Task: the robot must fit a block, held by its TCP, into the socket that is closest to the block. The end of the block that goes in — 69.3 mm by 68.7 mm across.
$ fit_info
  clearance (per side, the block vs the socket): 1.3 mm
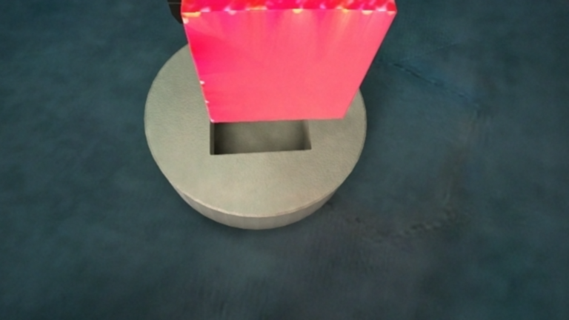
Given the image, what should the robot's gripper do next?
Shift the block 8 mm left and 11 mm farther from the camera. Then push it straight in.
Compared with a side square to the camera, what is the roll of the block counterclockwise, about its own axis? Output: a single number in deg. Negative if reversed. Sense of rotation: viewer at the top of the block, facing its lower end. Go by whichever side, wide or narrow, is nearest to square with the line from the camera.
8.8
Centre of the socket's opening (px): [259, 107]
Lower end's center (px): [274, 65]
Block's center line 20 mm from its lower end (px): [277, 38]
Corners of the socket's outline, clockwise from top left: [209, 69], [301, 67], [312, 149], [209, 155]
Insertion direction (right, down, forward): [-0.09, 0.39, 0.92]
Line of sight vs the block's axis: 38.0 degrees
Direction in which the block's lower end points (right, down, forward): [-0.09, 0.36, 0.93]
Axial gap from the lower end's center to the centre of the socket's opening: 61 mm
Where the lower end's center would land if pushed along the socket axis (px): [269, 121]
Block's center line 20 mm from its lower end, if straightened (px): [277, 38]
